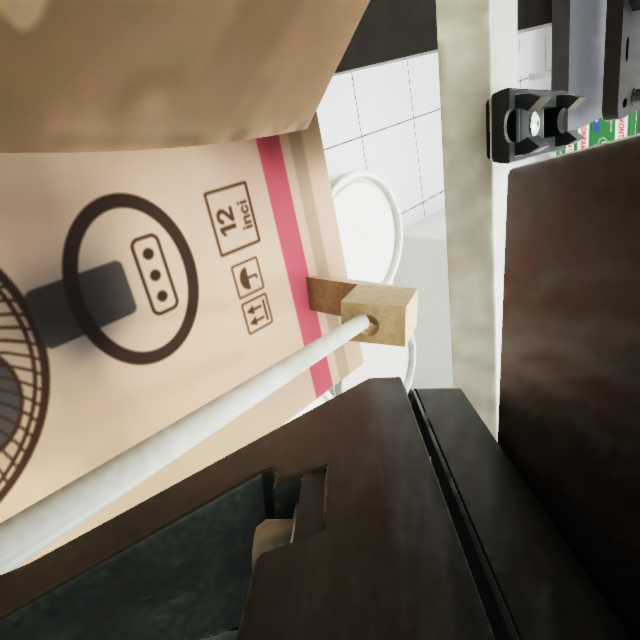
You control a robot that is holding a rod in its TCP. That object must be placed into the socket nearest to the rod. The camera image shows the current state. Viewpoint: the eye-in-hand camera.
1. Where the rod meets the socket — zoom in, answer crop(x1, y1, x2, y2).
crop(320, 270, 420, 370)
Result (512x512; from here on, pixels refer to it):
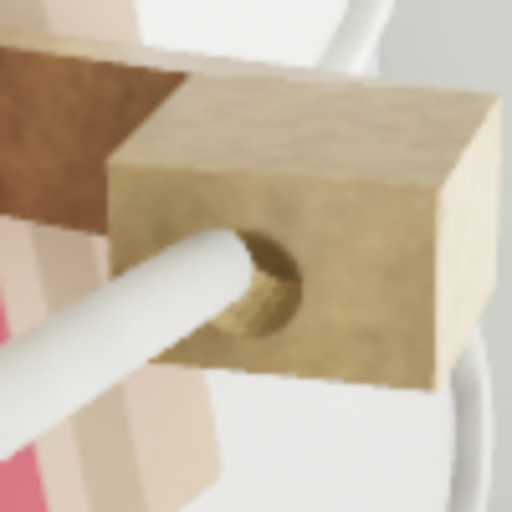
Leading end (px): (214, 266)
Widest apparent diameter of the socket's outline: 117 px
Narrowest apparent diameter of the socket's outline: 104 px
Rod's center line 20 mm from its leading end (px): (141, 313)
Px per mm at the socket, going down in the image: 9.9
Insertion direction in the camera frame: [0.35, -0.35, 0.87]
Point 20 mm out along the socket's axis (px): (184, 366)
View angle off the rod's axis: 22 degrees
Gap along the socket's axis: 3 mm
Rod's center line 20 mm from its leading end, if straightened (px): (150, 348)
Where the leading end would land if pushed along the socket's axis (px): (222, 257)
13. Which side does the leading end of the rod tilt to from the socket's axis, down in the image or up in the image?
Down
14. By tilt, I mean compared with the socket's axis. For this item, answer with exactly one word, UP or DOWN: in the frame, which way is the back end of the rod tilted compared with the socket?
UP
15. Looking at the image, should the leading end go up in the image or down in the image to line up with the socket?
Down
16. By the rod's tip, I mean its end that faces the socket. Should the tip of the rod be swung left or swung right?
It should be swung left.
